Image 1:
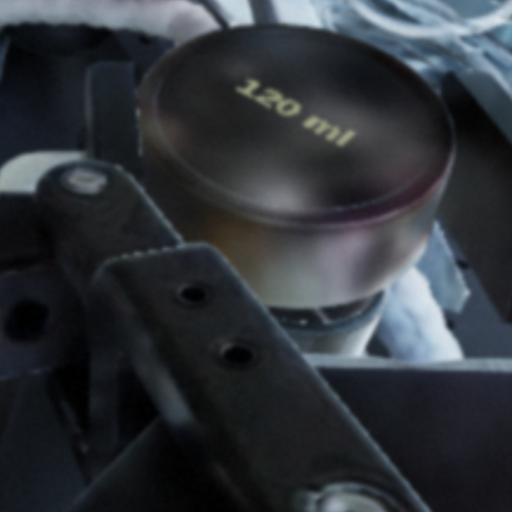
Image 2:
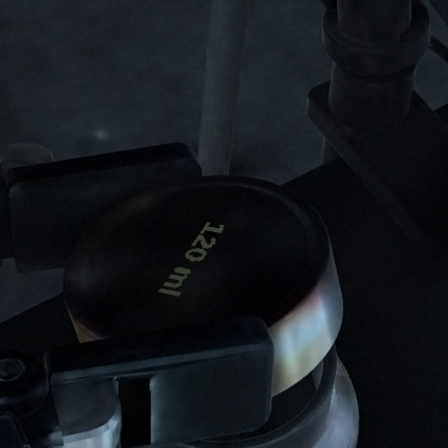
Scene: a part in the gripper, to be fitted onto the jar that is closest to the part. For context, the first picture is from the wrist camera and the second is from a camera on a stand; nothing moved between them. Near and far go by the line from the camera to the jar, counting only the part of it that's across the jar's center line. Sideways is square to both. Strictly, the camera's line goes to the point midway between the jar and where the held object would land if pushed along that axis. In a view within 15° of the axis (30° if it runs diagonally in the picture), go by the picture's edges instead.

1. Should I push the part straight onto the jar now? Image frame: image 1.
Not yet. Swing the part's back end 9° to the right and 15° further from the camera, pivoting on its bottom. Shift the part 1 mm further from the camera. Then slide it straight on.
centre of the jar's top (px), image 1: (258, 233)
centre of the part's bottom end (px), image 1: (279, 192)
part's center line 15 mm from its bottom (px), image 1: (292, 118)
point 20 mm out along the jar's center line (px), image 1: (301, 129)
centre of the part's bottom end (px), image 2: (211, 321)
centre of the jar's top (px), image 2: (214, 346)
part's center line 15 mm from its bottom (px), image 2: (194, 264)
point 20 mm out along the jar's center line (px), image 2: (217, 285)
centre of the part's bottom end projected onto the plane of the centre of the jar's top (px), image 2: (210, 348)
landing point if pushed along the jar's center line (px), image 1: (260, 236)
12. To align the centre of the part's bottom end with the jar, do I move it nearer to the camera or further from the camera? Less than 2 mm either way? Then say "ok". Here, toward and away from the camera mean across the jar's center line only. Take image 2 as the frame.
ok
